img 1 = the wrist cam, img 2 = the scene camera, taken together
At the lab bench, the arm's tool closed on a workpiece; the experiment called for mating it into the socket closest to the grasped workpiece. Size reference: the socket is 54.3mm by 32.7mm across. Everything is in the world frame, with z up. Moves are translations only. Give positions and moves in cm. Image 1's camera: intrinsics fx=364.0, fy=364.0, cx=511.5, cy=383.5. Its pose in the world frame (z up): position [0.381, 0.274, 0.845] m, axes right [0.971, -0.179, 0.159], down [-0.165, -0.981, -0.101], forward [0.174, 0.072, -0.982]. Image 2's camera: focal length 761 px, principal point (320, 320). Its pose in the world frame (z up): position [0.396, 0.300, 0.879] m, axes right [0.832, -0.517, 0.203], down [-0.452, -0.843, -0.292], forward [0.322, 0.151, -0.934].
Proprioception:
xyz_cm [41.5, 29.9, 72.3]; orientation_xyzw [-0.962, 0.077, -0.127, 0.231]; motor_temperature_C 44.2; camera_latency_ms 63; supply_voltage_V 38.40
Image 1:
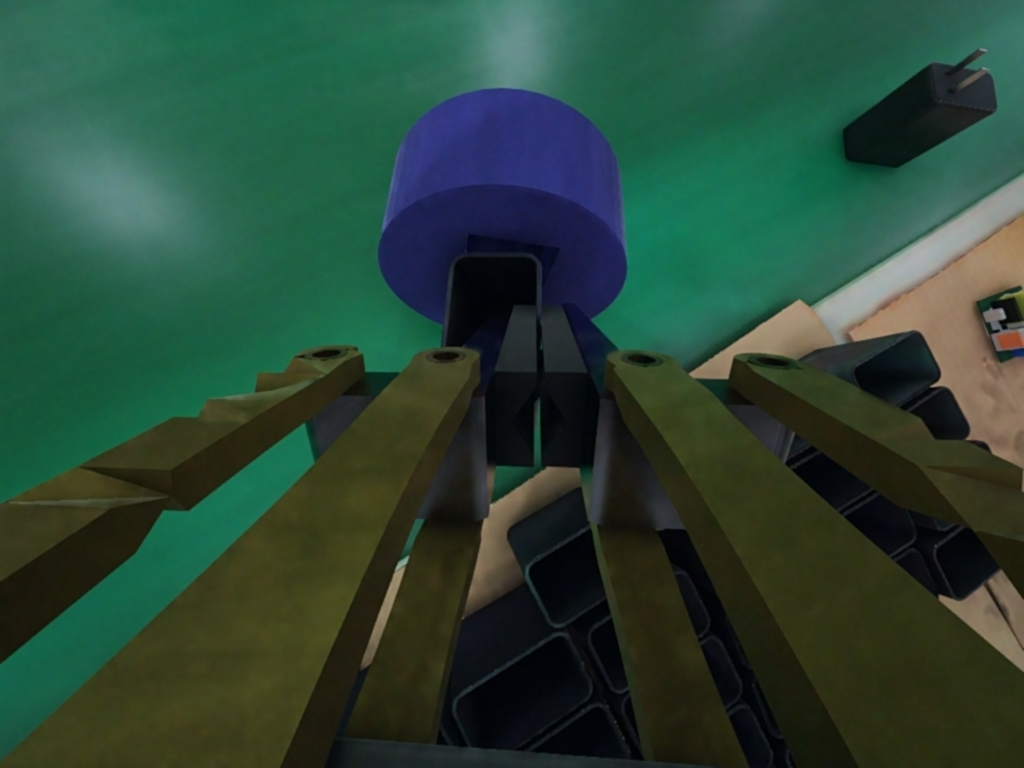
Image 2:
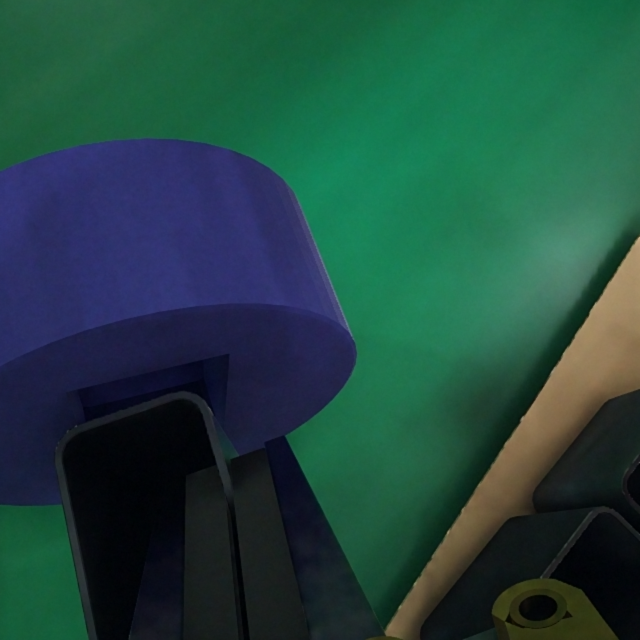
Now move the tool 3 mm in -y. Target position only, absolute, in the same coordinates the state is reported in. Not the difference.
[41.5, 29.6, 72.3]
